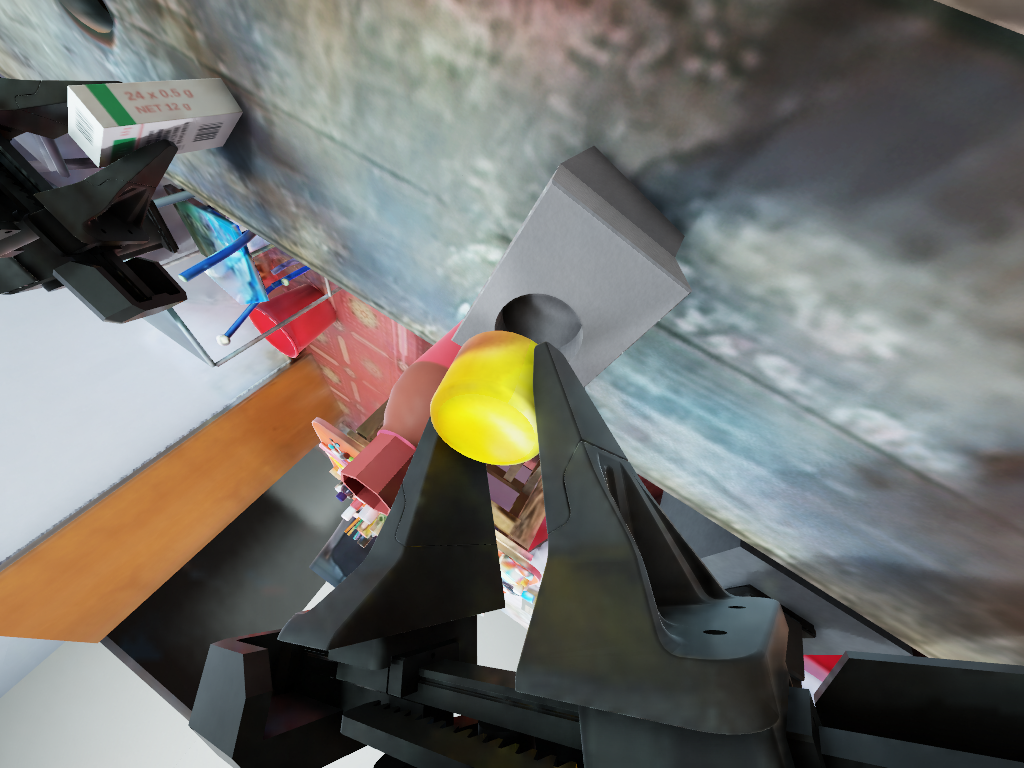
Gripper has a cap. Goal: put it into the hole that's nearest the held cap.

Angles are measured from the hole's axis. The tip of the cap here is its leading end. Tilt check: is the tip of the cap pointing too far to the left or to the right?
right
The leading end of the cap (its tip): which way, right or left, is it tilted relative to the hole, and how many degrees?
Right, 2°
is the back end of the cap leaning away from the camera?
yes
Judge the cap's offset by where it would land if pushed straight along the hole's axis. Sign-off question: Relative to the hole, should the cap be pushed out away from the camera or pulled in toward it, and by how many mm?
Out away from the camera, 1.0 mm
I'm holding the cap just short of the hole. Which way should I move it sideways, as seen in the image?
Right.
